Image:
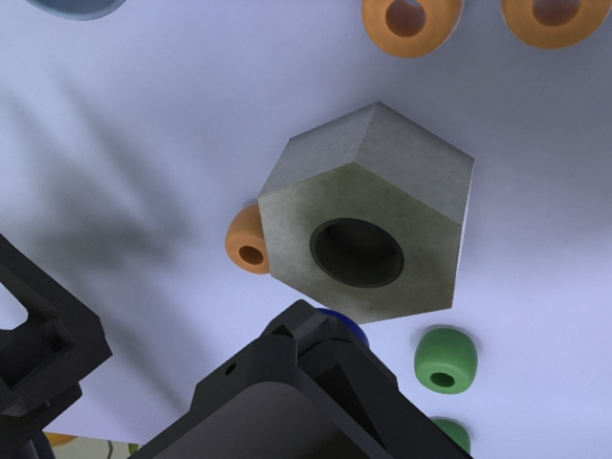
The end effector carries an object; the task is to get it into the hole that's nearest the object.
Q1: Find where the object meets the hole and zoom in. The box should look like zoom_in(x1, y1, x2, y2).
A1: zoom_in(270, 200, 490, 420)
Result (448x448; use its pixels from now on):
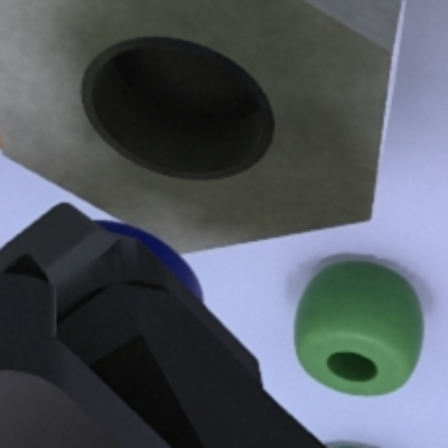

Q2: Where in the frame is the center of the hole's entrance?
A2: [175, 111]

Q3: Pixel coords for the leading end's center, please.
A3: [136, 267]

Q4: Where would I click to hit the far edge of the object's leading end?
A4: [124, 303]

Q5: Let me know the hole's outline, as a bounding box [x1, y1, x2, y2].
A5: [91, 45, 262, 172]

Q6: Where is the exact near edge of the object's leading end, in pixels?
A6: [149, 226]

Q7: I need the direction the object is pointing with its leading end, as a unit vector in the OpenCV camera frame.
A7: [0.45, -0.65, 0.61]

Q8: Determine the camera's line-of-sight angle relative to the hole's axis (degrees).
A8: 47°

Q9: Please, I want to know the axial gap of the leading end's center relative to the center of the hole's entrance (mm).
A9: 25.7 mm

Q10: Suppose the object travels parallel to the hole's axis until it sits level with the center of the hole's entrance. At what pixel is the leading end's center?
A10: [174, 153]

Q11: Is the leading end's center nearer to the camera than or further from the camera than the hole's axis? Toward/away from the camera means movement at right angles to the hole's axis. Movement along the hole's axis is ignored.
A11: Further

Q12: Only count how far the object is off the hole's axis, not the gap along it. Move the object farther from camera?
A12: No

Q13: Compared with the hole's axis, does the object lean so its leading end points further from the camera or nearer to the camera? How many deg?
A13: Nearer, 4°

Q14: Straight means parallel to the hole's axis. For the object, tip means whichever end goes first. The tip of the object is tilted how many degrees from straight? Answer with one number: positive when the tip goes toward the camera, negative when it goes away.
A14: +4°

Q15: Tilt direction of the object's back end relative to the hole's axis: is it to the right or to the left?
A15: Left
